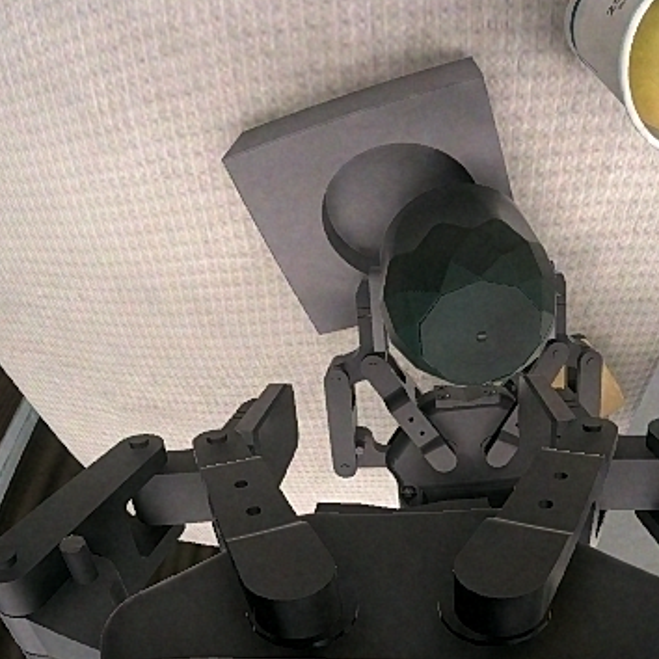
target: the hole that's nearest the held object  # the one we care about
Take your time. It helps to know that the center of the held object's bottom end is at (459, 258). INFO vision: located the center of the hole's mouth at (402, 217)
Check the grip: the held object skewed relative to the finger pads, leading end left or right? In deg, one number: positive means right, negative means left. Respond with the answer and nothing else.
1
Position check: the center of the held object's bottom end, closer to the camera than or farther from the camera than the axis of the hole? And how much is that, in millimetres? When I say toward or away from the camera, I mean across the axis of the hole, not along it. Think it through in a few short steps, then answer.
Leading end at (459, 258), hole at (402, 217)
Gap along the axis ≈ 9.6 mm
Pushed straight in, it lands at (457, 247)
Its miss has a component of 34.7 px farther from the camera
Scale that way ≈ 1.72 px/mm
Offset = 34.7 / 1.72 = 20.2 mm
Final answer: Farther, 20.2 mm
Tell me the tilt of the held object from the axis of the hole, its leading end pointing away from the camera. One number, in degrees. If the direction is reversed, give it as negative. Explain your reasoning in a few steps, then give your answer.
If it were straight, the held object would be seen about 37° from end-on
It's seen about 26° from end-on
Its tail end leans 37 - 26 = 11° closer to the camera, so its leading end points farther from the camera
Final answer: 11
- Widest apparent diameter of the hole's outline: 161 px
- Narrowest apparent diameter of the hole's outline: 138 px
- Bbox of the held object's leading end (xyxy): [380, 183, 534, 324]
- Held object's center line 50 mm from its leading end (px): (474, 313)
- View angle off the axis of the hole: 31 degrees
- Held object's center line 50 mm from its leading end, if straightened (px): (472, 331)
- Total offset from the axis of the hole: 32.3 mm
